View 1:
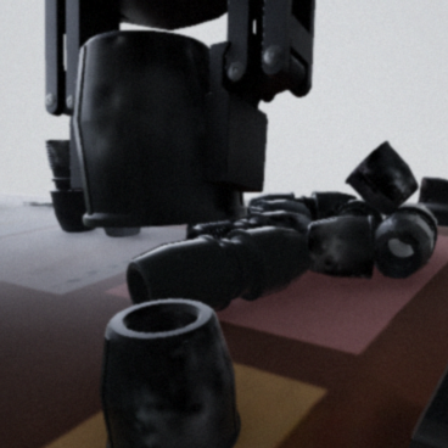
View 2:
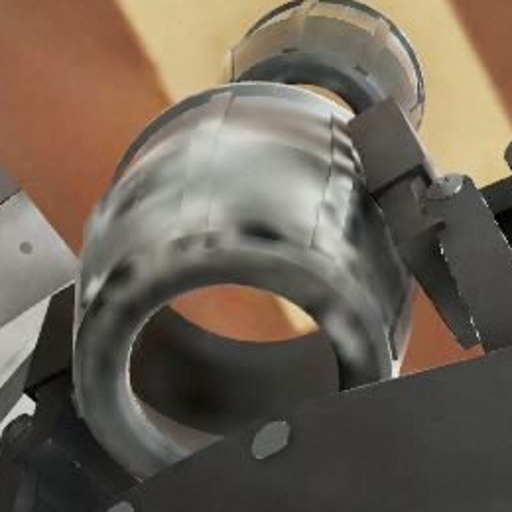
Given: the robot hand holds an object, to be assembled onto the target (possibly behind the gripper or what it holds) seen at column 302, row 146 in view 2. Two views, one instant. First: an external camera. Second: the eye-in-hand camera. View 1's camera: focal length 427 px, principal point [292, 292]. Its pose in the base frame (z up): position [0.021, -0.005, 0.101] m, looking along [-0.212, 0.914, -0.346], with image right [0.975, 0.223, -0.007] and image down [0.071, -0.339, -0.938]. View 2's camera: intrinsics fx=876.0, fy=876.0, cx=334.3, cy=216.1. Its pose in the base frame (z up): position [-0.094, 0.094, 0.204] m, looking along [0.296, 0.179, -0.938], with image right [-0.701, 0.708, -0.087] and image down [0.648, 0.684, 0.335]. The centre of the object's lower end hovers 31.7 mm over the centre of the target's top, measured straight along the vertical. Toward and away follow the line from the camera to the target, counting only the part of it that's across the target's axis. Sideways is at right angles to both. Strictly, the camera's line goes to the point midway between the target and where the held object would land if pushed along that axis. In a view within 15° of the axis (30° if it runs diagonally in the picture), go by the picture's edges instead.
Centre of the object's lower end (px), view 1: [169, 219]
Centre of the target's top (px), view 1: [162, 316]
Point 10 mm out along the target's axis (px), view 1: [158, 287]
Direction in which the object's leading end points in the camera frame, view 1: [0.04, 0.97, 0.25]
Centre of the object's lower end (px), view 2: [259, 228]
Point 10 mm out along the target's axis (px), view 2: [295, 160]
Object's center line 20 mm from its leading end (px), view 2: [250, 283]
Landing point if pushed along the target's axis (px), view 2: [287, 170]
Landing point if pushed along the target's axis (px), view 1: [179, 316]
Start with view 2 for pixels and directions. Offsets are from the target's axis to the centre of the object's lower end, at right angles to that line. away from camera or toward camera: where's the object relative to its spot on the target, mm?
away from camera, 6 mm
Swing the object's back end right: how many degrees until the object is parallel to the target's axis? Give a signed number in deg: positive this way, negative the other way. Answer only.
-6
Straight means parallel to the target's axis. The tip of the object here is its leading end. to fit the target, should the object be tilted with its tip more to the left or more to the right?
right
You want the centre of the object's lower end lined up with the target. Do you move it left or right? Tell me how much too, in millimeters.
0 mm
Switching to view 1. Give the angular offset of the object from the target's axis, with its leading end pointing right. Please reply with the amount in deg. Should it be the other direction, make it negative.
0
